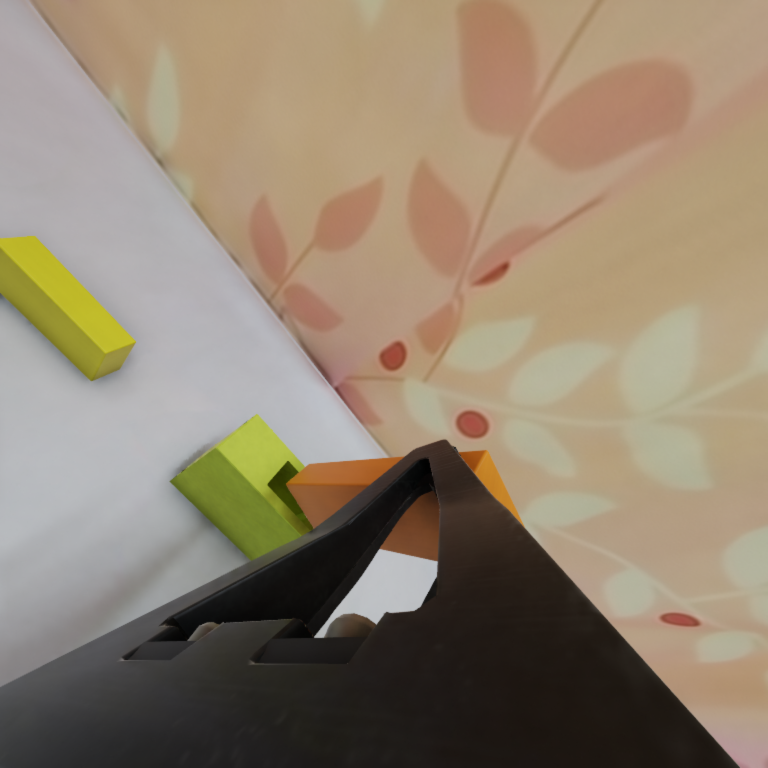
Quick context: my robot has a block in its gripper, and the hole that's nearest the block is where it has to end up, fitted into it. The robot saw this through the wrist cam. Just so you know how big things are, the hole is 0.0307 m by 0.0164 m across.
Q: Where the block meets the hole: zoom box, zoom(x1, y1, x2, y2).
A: zoom(230, 360, 540, 670)
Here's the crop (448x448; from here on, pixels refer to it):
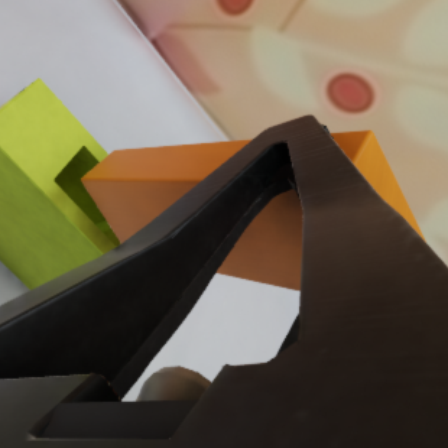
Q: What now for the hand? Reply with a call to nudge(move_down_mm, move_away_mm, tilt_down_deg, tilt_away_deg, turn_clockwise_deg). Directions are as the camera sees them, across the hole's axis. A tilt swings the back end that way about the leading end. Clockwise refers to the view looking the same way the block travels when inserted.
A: nudge(-4.2, 2.7, -12, 9, -7)
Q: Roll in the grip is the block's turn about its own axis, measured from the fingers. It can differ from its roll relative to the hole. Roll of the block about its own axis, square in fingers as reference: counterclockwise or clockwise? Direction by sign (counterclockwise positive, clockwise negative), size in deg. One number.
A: 0
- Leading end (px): [121, 201]
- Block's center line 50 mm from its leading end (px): [235, 209]
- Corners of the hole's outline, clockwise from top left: [83, 144], [141, 208], [116, 247], [52, 180]
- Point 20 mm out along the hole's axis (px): [137, 179]
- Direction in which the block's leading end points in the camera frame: [-0.69, 0.22, 0.69]
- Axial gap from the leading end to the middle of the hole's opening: 12.8 mm
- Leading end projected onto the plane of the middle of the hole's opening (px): [97, 210]
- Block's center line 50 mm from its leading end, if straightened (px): [241, 155]
